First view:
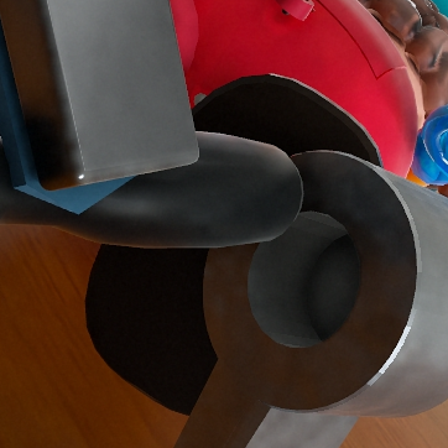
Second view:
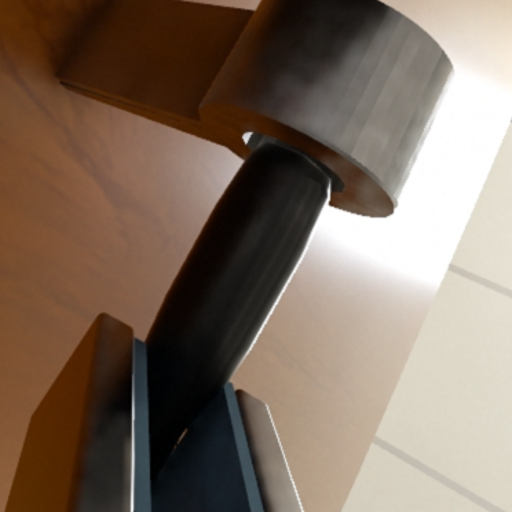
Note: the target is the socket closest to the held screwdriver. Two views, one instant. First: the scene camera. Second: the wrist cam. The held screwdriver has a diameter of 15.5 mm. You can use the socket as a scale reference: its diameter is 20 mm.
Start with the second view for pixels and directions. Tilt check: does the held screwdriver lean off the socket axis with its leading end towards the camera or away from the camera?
Towards
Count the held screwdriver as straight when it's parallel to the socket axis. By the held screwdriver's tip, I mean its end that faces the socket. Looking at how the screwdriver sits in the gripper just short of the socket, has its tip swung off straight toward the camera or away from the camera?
Its tip has swung 11° toward the camera.
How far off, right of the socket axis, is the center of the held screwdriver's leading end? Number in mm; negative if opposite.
0.6
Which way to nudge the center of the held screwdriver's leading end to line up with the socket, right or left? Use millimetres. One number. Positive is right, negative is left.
-0.6
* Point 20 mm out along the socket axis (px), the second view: [239, 266]
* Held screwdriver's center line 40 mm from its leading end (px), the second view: [171, 386]
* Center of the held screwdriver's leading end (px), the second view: [301, 153]
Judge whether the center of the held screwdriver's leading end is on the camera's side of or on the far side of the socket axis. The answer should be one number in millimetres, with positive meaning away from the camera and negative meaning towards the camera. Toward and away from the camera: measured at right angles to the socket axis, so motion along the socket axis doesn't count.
-13.7
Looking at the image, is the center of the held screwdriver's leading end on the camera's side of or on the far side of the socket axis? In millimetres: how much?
Camera's side, 13.7 mm
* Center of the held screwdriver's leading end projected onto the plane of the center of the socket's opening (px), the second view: [305, 145]
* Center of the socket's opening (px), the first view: [301, 279]
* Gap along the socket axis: 1.5 mm
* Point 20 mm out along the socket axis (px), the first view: [213, 257]
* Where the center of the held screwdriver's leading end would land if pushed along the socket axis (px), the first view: [280, 195]
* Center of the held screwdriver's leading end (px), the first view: [274, 193]
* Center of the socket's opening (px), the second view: [292, 163]
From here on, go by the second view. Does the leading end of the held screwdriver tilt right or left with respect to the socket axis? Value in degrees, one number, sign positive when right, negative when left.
2
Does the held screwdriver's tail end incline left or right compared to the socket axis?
Left
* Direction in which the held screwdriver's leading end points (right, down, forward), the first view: [0.55, -0.04, 0.83]
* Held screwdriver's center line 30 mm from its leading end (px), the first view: [139, 187]
